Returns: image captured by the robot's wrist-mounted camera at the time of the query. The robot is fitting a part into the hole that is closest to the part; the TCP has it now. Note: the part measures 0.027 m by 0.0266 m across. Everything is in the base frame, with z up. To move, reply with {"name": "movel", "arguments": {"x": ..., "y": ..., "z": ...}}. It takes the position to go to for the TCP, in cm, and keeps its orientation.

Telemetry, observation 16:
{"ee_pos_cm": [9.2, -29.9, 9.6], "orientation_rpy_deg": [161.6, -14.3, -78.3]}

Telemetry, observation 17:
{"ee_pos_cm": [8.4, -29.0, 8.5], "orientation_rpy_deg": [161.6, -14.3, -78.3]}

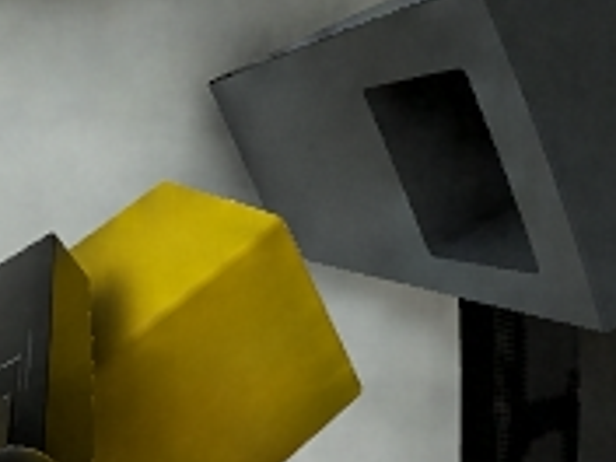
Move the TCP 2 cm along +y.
{"name": "movel", "arguments": {"x": 8.4, "y": -27.0, "z": 8.5}}
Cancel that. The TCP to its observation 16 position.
{"name": "movel", "arguments": {"x": 9.2, "y": -29.9, "z": 9.6}}
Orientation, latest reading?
[161.6, -14.3, -78.3]
